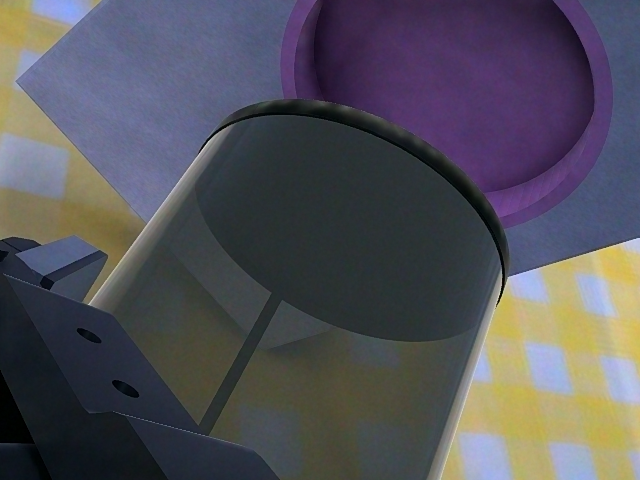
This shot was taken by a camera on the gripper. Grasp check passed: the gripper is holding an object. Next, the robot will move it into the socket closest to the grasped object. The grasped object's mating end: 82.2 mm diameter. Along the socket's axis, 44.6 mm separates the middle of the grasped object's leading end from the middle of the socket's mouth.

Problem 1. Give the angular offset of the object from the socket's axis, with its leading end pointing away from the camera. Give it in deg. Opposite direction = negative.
-10
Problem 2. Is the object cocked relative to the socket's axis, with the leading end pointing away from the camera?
No
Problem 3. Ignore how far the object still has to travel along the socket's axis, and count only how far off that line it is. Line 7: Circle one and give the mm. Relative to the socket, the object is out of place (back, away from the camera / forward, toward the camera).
Back, away from the camera, 16.0 mm
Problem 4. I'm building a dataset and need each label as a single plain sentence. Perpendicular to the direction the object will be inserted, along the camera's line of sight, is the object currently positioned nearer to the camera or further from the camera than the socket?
It is positioned further from the camera.
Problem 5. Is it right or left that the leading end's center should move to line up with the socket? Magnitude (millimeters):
Right, 4.0 mm
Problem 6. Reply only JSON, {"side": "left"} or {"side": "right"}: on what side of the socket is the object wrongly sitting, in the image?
{"side": "left"}
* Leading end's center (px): (347, 228)
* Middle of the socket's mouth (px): (433, 101)
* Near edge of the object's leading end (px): (401, 126)
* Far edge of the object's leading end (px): (309, 299)
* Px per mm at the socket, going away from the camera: 3.1
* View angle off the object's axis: 54°
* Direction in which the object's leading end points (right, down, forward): [0.39, -0.73, 0.56]
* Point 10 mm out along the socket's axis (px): (424, 119)
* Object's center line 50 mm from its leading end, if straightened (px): (264, 375)
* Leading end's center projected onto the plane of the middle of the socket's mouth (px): (398, 136)
